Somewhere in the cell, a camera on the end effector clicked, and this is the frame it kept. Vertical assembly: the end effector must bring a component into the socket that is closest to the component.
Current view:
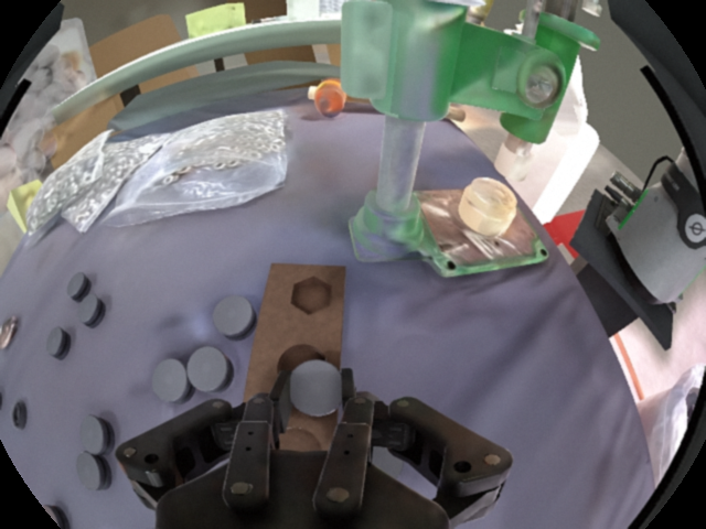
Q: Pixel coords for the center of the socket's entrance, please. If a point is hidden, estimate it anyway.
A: [302, 368]

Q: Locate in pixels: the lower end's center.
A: [318, 390]

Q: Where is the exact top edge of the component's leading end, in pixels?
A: [319, 364]

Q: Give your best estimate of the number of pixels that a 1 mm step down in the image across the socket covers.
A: 1.4

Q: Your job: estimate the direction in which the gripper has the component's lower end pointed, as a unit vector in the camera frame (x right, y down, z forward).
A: [-0.02, 0.54, 0.84]

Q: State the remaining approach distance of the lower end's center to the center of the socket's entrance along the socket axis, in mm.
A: Unclear from this far: about 0 to 15 mm. A closer look would help.

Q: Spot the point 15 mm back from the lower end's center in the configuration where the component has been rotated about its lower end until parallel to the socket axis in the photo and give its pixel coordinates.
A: [316, 385]

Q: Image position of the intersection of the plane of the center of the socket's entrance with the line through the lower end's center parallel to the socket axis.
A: [319, 391]

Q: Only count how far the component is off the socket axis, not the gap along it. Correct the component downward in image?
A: No

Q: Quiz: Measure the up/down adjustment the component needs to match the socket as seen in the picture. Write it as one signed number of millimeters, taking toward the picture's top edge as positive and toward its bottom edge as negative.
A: +15.6 mm

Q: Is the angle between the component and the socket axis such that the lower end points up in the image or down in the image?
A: Up
